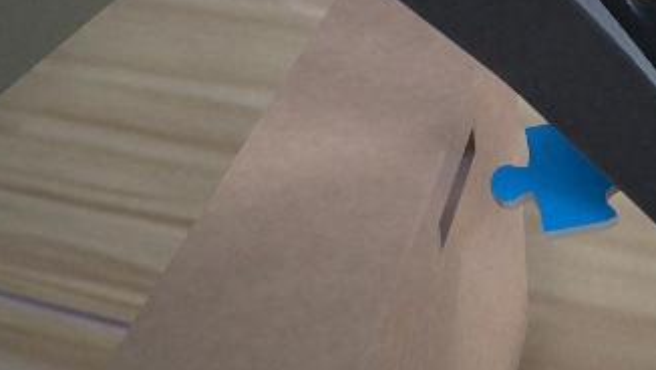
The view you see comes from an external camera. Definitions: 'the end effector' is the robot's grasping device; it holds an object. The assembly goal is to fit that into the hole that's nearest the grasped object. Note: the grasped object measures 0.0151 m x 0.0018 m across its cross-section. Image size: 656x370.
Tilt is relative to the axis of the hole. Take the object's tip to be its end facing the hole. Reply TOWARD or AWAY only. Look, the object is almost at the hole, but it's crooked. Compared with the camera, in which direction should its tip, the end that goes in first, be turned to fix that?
AWAY

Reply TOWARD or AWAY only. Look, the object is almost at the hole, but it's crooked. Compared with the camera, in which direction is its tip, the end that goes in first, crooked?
TOWARD

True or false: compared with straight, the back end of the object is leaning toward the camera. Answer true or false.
false

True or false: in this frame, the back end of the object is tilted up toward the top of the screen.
True
